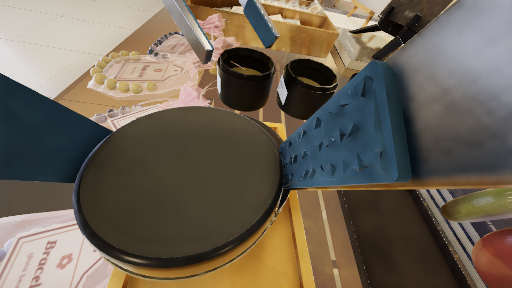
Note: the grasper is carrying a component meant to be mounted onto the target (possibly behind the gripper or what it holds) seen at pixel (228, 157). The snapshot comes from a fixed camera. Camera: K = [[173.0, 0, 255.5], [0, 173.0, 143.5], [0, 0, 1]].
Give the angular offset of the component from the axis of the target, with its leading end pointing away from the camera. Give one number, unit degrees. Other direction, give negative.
-8

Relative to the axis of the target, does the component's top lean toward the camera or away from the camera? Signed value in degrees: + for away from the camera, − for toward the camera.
8

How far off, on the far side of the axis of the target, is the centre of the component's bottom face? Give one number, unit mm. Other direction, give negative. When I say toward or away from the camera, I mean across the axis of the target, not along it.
-10.7

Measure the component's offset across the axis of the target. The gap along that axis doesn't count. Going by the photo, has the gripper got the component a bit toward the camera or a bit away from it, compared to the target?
A bit toward the camera, 10.7 mm.
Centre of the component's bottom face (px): [196, 173]
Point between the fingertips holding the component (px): [198, 162]
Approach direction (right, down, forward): [-0.16, 0.60, 0.78]
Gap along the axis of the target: 7.0 mm
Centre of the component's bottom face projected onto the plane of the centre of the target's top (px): [198, 181]
